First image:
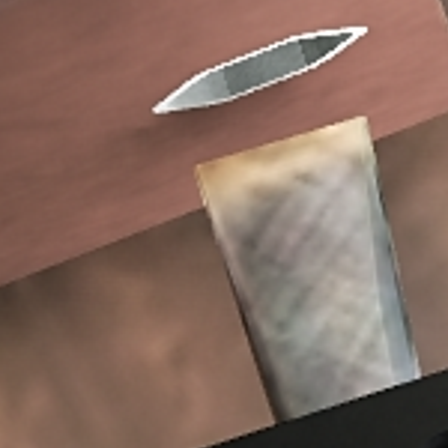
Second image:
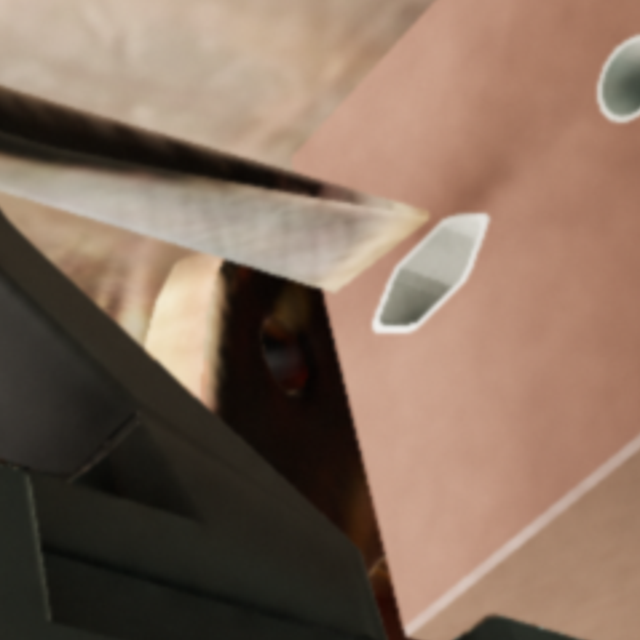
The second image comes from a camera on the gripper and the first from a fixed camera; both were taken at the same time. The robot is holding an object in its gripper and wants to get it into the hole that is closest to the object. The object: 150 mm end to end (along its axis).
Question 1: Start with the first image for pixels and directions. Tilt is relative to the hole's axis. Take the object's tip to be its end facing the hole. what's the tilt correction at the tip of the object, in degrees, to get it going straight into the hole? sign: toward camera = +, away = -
+7°
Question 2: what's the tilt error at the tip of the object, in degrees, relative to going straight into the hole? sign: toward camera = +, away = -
-7°
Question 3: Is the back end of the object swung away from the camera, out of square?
No
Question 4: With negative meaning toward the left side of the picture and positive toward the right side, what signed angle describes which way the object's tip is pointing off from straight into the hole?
+3°
